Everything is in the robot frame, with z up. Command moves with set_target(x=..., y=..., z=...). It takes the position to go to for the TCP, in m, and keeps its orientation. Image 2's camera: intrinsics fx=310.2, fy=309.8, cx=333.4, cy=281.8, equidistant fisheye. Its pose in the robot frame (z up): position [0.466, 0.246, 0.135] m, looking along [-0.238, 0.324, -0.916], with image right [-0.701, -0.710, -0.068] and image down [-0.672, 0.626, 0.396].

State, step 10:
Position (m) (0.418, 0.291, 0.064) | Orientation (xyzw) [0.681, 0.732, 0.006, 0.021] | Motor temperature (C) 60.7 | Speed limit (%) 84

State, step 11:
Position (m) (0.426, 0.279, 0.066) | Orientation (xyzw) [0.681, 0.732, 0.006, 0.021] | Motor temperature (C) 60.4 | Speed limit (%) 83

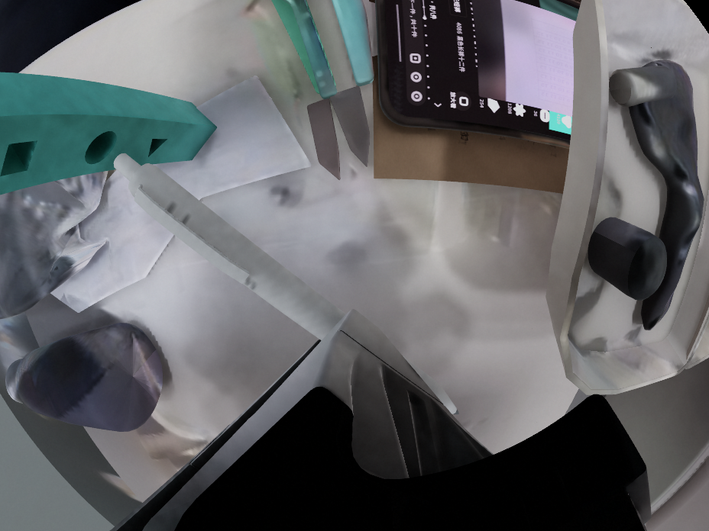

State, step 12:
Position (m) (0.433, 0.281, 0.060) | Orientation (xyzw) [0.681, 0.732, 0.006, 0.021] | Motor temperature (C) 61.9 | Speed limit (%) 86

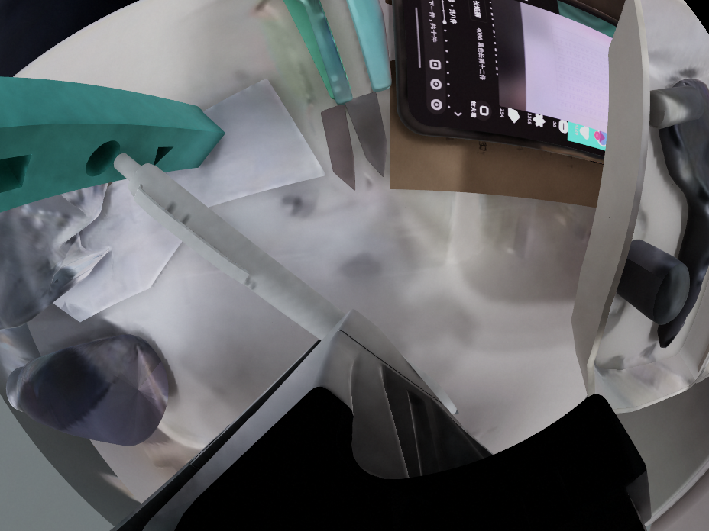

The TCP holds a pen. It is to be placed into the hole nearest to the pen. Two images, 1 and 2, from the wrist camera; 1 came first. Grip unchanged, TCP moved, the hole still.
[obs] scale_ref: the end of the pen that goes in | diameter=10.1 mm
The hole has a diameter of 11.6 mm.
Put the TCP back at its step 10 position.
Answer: set_target(x=0.418, y=0.291, z=0.064)
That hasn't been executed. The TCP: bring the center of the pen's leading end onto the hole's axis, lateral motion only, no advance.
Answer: set_target(x=0.433, y=0.281, z=0.066)
